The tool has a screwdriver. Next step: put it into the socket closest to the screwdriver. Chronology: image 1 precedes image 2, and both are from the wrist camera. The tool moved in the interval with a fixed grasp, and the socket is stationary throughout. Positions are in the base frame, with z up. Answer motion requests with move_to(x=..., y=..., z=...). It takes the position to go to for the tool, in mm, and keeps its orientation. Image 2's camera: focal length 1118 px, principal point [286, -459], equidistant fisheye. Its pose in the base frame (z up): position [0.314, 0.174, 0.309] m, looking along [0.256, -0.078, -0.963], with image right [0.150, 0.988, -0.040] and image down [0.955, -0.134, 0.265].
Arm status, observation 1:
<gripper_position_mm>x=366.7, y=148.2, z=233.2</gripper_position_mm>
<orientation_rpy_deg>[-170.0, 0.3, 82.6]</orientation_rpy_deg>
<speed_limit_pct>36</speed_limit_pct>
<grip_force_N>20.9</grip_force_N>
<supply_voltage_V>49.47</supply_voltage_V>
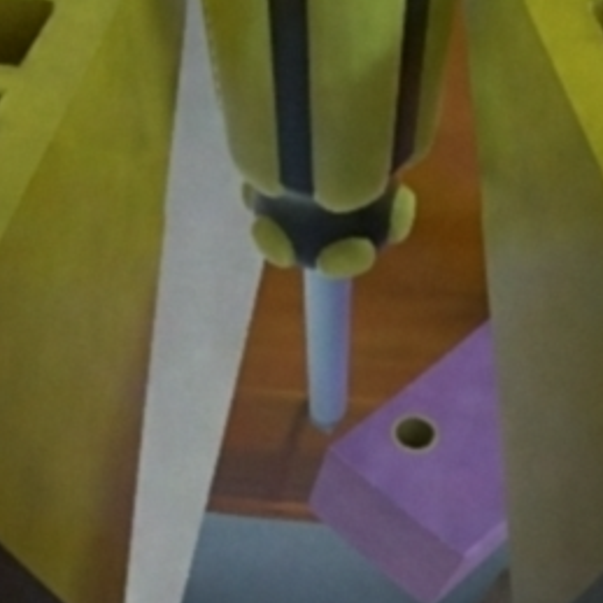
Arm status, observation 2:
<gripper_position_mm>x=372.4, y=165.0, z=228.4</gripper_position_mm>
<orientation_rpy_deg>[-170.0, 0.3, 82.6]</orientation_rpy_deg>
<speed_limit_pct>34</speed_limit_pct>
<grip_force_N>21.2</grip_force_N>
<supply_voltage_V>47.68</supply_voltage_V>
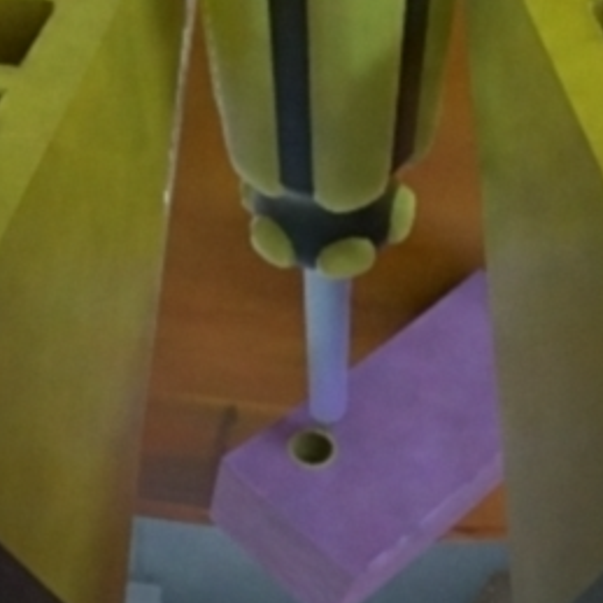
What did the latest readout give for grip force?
21.2 N
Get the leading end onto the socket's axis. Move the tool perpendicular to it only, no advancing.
move_to(x=371.9, y=163.1, z=230.3)
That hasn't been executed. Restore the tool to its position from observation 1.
move_to(x=366.7, y=148.2, z=233.2)
